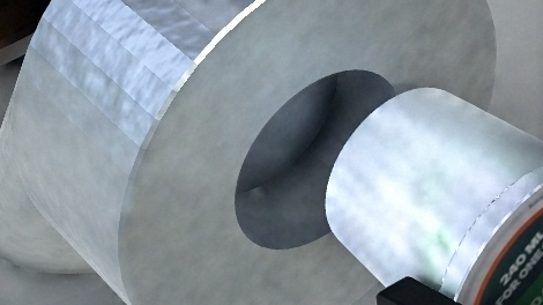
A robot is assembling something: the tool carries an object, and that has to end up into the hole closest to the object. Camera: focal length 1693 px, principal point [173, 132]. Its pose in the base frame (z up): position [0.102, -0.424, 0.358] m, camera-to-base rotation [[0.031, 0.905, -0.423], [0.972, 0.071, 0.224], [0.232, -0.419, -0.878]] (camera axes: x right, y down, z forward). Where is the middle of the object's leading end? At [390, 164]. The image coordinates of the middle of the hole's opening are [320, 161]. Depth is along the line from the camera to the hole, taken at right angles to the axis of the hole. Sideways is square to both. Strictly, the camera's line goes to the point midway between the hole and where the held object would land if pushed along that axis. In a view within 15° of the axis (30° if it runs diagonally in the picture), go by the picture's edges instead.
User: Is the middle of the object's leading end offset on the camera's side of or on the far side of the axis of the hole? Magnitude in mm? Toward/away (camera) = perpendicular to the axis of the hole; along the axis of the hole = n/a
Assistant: Far side, 7 mm
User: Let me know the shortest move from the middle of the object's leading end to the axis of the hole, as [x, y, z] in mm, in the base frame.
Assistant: [5.2, -9.8, 0.6]
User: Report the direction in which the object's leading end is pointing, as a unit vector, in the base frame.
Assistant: [-0.73, -0.43, -0.53]
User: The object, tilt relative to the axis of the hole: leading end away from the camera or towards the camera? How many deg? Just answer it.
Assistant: Away, 1.5°
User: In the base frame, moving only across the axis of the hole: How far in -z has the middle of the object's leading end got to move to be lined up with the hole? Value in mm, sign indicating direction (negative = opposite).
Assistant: -1
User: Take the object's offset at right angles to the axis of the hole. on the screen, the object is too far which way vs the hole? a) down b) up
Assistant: b
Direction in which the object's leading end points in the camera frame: [-0.57, -0.47, 0.68]
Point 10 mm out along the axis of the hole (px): [351, 188]
